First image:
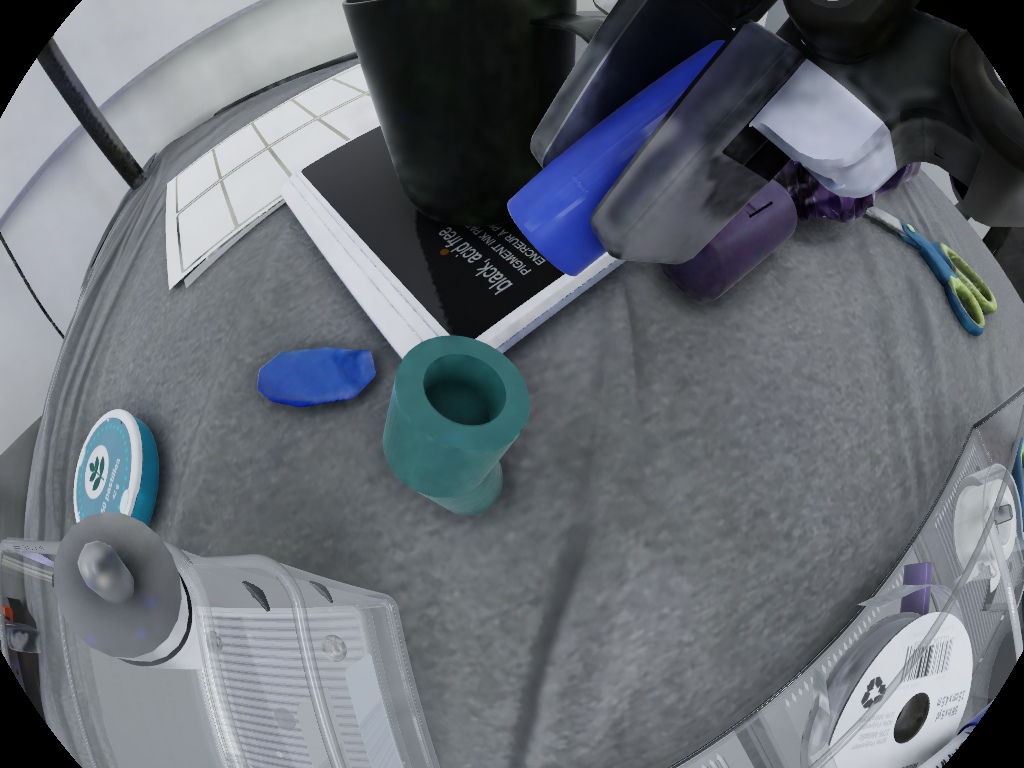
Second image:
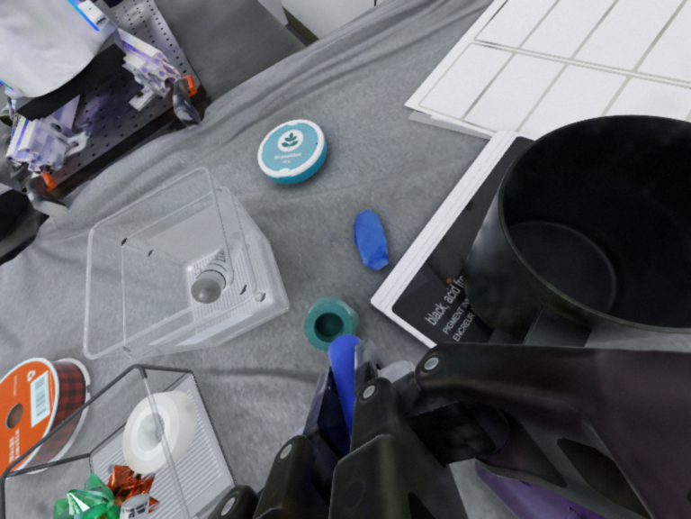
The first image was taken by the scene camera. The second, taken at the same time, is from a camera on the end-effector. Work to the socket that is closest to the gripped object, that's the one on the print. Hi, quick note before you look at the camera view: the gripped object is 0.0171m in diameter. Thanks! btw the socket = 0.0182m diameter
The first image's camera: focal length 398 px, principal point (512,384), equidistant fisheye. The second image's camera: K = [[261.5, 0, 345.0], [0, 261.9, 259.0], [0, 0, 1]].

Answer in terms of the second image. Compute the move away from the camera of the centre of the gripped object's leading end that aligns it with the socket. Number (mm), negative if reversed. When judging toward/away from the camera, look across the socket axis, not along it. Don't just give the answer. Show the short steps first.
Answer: The second image: leading end at (345,349), socket at (328,327)
The first image: leading end at (542,238), socket at (465,387)
Let g be the gap along the axis, d the offset away from the second image's camera, and s the offset to the right in the second image
s ≈ 8.1 mm
In the second image it looks 9.8 mm out along the axis: 0.26 g + 0.96 d - 0.09 s = 9.8
In the first image it looks 28.0 mm out along the axis: 0.63 g + 0.13 d + 0.77 s = 28.0
Solving: g = 34.2 mm, d = 1.7 mm
Answer: -1.7
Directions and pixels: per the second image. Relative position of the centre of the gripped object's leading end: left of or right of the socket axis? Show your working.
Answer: Leading end at (345,349), socket at (328,327)
Gap along the axis ≈ 34.3 mm
Pushed straight in, it lands at (342,329)
Its miss has a component of 13.3 px right
Scale that way ≈ 1.64 px/mm
Offset = 13.3 / 1.64 = 8.1 mm
Answer: Right
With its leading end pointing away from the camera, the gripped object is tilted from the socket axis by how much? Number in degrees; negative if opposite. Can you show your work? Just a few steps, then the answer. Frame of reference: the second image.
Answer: If it were straight, the gripped object would be seen about 20° from end-on
It's seen about 43° from end-on
Its tail end leans 43 - 20 = 23° away from the camera, so its leading end points toward the camera
Answer: -23
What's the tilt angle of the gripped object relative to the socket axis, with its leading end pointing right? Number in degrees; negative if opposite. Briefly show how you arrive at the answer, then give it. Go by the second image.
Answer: Leading end at (345,349)
10 mm back along its center line: (350,364)
If it were straight, that would be at (346,357)
The difference has a component of 3.4 px right
At about 2.26 px/mm, that's 3.4 / 2.26 = 1.5 mm
Its tail end leans asin(1.5 / 10) = 9° that way, so its leading end points left
Answer: -9
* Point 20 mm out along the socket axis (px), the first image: (497,322)
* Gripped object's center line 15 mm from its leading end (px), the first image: (610,180)
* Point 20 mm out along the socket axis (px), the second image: (328,337)
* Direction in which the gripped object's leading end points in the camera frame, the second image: [-0.22, -0.38, 0.90]
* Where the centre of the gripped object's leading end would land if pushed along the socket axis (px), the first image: (479,362)
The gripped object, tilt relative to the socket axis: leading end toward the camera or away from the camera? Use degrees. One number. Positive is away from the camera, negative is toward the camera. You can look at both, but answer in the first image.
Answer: -13
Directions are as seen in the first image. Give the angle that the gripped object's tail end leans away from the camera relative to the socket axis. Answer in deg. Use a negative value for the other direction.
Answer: 13
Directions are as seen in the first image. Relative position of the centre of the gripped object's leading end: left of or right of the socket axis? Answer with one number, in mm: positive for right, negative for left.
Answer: 0.3
